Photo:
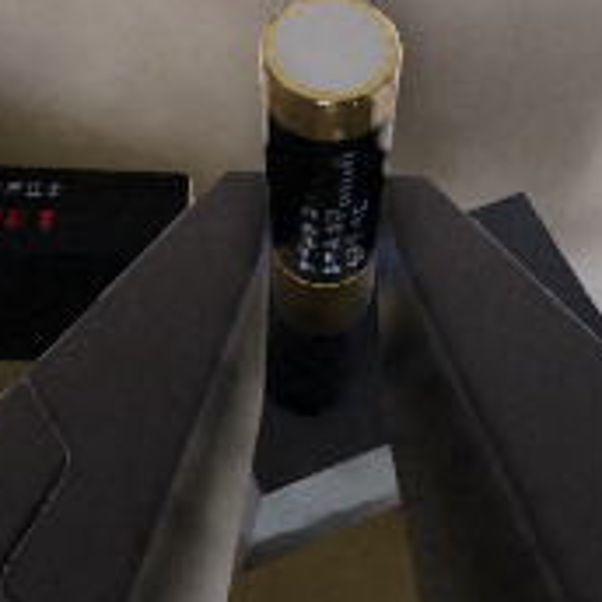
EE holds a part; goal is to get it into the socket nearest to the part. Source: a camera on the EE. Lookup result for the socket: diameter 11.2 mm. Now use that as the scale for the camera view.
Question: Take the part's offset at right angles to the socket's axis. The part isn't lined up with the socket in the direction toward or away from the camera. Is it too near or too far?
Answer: Too far
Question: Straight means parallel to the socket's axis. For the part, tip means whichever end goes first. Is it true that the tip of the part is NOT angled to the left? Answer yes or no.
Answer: yes
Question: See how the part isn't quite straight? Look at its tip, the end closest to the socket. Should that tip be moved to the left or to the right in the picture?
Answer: Left
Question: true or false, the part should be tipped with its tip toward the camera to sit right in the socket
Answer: true
